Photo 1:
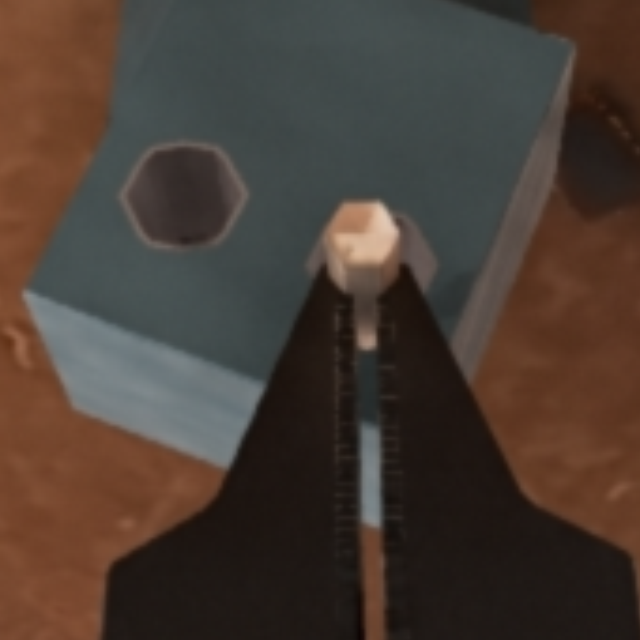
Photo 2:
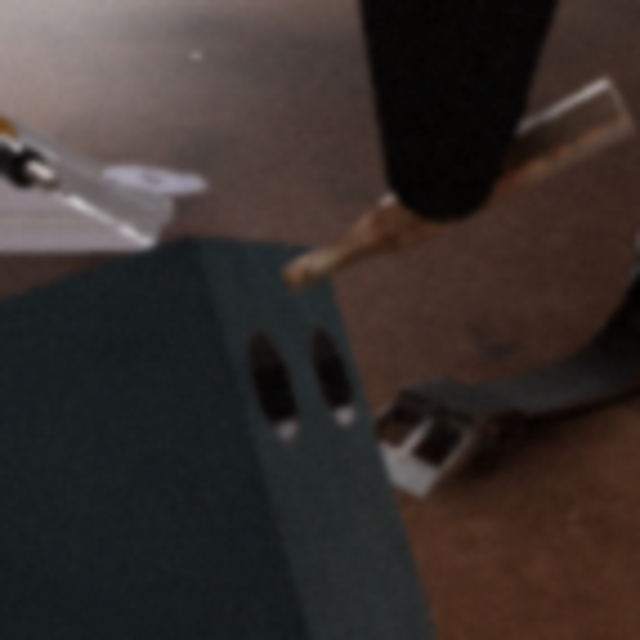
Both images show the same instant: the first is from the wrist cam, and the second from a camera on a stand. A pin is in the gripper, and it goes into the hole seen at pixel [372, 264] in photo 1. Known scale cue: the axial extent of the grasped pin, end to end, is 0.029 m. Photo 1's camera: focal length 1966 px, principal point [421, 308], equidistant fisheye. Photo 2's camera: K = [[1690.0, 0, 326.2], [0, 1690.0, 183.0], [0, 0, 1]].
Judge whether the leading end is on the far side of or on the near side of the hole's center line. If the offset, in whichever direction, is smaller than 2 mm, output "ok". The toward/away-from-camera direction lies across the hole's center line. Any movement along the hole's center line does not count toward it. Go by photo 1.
near side
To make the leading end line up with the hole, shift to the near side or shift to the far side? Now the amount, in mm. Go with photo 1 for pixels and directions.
7.7 mm to the far side
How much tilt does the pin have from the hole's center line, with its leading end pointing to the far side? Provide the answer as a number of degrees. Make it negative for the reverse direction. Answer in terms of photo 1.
9
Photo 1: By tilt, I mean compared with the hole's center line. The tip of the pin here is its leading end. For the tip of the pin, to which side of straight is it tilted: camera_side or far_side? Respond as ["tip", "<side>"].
["tip", "far_side"]
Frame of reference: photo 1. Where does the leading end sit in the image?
[367, 334]
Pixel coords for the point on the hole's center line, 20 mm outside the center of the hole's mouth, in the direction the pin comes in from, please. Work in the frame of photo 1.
[368, 148]
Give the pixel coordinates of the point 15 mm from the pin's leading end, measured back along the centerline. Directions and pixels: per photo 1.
[365, 287]
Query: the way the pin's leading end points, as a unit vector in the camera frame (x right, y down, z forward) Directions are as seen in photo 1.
[-0.02, 0.22, 0.97]
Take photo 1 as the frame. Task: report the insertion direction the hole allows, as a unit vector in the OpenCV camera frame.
[-0.01, 0.38, 0.92]
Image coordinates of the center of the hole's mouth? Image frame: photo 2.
[273, 386]
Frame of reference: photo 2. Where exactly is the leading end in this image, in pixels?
[290, 280]
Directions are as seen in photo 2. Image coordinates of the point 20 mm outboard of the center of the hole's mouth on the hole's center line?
[512, 310]
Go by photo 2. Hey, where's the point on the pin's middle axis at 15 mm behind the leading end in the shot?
[457, 192]
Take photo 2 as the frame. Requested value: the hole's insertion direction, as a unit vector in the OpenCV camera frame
[-0.91, 0.32, 0.26]
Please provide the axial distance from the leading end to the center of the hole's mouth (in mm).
4.6
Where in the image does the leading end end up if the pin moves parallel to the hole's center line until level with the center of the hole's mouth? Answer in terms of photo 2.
[236, 298]
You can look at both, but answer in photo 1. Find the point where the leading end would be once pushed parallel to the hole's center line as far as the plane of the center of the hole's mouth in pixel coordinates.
[368, 356]
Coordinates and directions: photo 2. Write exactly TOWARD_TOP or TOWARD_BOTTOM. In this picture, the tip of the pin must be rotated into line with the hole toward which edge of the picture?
TOWARD_TOP
